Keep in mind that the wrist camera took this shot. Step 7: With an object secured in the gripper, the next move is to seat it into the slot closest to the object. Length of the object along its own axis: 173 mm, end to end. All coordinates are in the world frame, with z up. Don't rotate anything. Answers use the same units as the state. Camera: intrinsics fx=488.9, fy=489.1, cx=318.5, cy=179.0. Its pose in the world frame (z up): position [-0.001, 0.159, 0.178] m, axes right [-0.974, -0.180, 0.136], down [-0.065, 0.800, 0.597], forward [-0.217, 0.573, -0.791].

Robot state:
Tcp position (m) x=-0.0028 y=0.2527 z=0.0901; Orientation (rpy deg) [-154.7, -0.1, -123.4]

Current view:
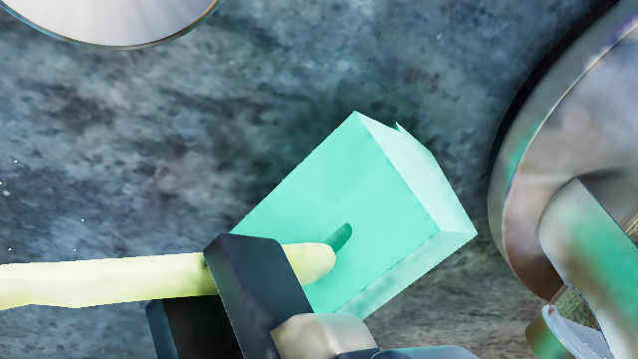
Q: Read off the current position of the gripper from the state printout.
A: x=-0.0028 y=0.2527 z=0.0901
